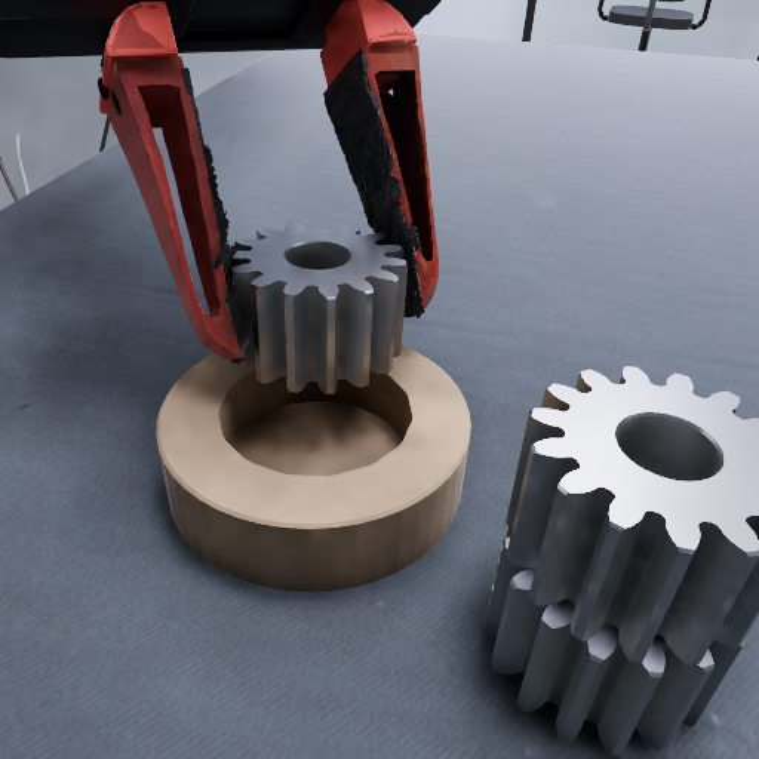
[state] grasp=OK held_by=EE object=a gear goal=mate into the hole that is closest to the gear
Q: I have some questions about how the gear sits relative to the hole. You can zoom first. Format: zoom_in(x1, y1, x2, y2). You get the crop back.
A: zoom_in(80, 90, 480, 490)
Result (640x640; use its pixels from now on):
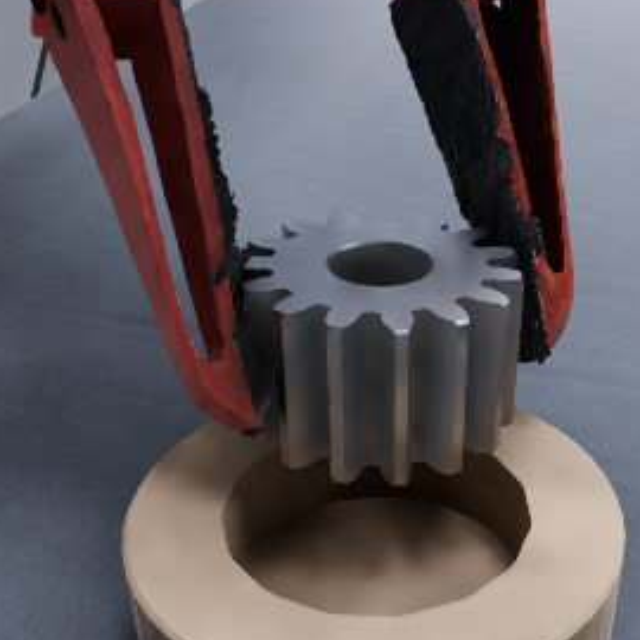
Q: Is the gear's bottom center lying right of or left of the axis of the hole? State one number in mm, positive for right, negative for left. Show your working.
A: Bottom at (380, 409), hole at (378, 509)
Gap along the axis ≈ 3.8 mm
Pushed straight in, it lands at (380, 428)
Its miss has a component of 3.8 px right
Scale that way ≈ 6.53 px/mm
Offset = 3.8 / 6.53 = 0.6 mm
So: 0.6
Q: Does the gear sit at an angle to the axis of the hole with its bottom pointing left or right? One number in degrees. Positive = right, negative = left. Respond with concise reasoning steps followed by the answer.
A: Bottom at (380, 409)
20 mm back along its center line: (380, 295)
If it were straight, that would be at (378, 296)
The difference has a component of 1.3 px right
At about 6.75 px/mm, that's 1.3 / 6.75 = 0.2 mm
Its upper end leans asin(0.2 / 20) = 1° that way, so its bottom points left
So: -1
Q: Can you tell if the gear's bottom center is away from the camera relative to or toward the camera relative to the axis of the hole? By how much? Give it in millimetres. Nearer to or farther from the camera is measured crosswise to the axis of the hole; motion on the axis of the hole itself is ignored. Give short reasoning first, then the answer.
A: Bottom at (380, 409), hole at (378, 509)
Gap along the axis ≈ 3.8 mm
Pushed straight in, it lands at (380, 428)
Its miss has a component of 80.2 px away from the camera
Scale that way ≈ 3.85 px/mm
Offset = 80.2 / 3.85 = 20.8 mm
So: away, 20.8 mm
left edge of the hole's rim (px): (221, 512)
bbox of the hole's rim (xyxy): [223, 423, 529, 615]
